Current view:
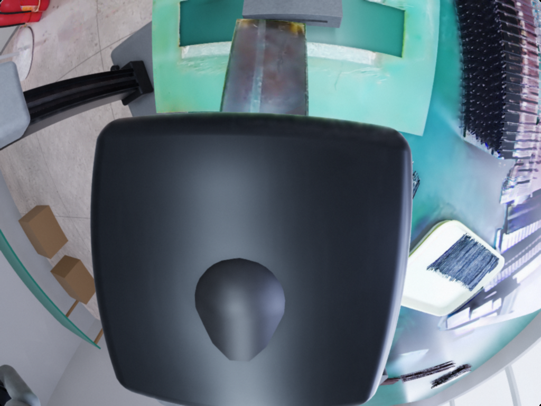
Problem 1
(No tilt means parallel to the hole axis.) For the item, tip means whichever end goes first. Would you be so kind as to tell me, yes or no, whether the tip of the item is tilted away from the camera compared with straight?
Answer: Yes

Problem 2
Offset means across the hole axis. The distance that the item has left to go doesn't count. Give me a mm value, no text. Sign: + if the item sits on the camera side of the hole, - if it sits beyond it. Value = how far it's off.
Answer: -3

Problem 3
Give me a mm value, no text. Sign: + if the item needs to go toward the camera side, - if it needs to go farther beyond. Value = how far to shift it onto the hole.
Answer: 3

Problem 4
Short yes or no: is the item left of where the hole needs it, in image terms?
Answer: Yes

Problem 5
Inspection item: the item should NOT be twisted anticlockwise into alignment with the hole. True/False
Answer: False

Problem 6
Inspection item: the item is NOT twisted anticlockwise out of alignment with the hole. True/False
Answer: True
